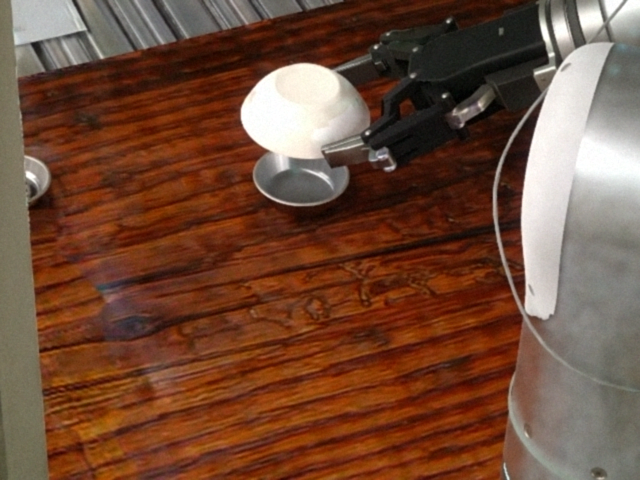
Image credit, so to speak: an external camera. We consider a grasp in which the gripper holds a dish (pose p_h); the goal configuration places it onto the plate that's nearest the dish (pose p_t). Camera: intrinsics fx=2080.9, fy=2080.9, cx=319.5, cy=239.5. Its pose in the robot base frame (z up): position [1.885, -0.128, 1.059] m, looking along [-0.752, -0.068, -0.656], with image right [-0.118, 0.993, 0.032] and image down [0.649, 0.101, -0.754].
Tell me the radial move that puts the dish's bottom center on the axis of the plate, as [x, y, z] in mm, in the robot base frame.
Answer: [5.4, -1.2, 0.0]
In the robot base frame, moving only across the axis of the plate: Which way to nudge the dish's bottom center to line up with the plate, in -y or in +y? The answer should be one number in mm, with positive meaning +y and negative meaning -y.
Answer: -1
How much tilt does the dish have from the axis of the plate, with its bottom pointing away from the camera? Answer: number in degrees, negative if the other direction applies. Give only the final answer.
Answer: 3
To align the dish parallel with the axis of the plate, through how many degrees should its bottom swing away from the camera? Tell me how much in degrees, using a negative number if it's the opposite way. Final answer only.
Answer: -3
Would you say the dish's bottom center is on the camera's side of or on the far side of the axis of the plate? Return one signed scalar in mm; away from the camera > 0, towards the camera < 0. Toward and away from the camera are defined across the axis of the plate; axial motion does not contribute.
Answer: 5
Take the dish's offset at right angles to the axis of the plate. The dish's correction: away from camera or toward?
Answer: Toward the camera.
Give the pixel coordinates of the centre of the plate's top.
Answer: (301, 174)
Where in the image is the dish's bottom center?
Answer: (305, 116)
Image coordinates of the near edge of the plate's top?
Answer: (300, 205)
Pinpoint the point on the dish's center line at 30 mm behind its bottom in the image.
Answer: (306, 86)
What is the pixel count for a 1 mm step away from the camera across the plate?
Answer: 0.8
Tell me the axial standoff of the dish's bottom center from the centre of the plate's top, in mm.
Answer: 53 mm
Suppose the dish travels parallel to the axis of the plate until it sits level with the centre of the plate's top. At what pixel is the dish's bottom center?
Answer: (303, 169)
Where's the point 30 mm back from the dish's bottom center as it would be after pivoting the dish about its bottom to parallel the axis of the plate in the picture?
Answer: (306, 85)
